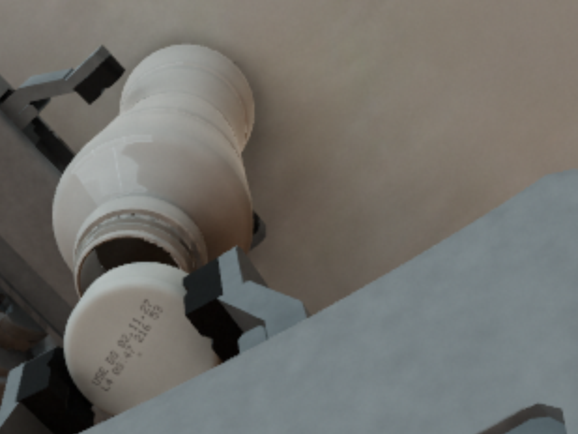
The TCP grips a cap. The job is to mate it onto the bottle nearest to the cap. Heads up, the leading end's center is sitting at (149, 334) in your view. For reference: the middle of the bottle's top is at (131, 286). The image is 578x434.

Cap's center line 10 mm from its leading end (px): (142, 351)
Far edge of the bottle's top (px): (118, 332)
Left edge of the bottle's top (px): (74, 269)
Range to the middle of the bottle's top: 20.9 cm
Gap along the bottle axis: 24.8 mm
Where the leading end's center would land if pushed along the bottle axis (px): (162, 285)
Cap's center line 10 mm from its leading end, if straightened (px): (143, 358)

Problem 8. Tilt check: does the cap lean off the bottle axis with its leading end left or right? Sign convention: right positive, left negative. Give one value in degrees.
4

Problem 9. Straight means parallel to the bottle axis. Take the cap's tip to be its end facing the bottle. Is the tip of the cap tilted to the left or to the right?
The tip is tilted to the right.

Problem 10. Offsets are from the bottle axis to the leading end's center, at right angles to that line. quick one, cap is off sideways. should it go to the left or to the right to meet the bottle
to the left

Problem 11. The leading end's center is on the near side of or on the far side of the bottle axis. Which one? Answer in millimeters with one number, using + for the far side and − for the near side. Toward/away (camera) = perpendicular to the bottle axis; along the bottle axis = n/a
-3.0

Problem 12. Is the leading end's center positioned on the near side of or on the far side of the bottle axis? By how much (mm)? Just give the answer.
Near side, 3.0 mm

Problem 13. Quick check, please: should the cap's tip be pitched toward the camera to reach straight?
Yes
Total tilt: 11 degrees
